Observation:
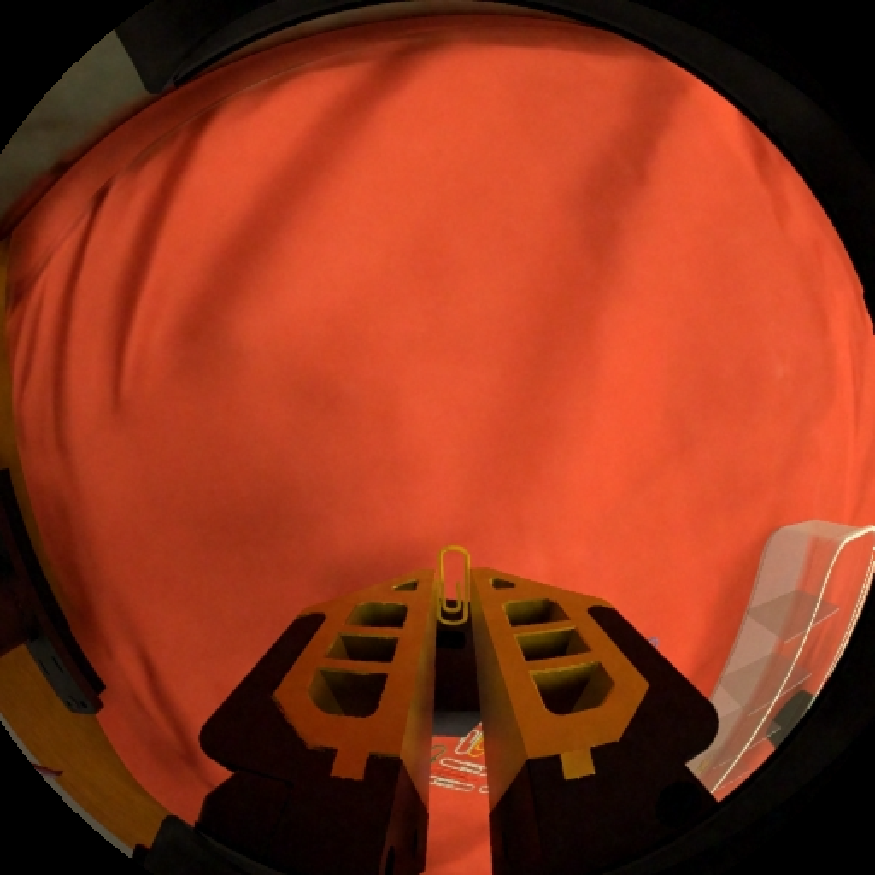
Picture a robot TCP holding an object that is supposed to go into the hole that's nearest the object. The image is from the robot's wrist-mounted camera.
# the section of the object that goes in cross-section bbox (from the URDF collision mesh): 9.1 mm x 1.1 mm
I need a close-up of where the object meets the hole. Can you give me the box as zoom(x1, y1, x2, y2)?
zoom(370, 530, 550, 710)
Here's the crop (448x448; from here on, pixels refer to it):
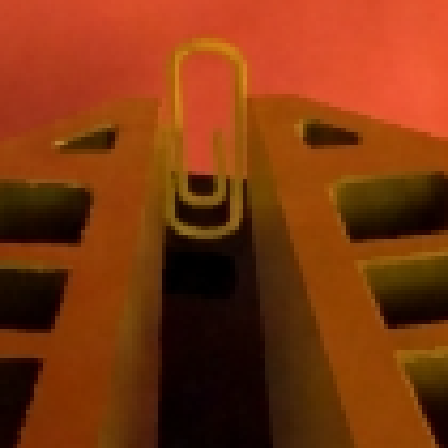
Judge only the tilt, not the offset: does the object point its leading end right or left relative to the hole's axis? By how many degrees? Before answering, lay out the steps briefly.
Leading end at (203, 236)
30 mm back along its center line: (197, 74)
If it were straight, that would be at (261, 76)
The difference has a component of 61.0 px left
At about 10.12 px/mm, that's 61.0 / 10.12 = 6.0 mm
Its back end leans asin(6.0 / 30) = 12° that way, so its leading end points right
=> 12 degrees right
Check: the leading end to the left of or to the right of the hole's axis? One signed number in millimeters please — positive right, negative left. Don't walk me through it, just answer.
1.3
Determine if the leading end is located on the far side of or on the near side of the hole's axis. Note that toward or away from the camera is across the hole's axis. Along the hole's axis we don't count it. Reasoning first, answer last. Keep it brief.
Leading end at (203, 236), hole at (178, 272)
Gap along the axis ≈ 1.9 mm
Pushed straight in, it lands at (200, 244)
Its miss has a component of 33.4 px to the far side
Scale that way ≈ 6.7 px/mm
Offset = 33.4 / 6.7 = 5.0 mm
=> Far side
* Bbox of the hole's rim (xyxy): [117, 243, 238, 299]
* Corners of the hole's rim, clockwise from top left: (121, 243), (237, 255), (238, 299), (117, 287)
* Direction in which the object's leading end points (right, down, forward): [0.05, 0.88, 0.47]
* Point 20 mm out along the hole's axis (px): (212, 179)
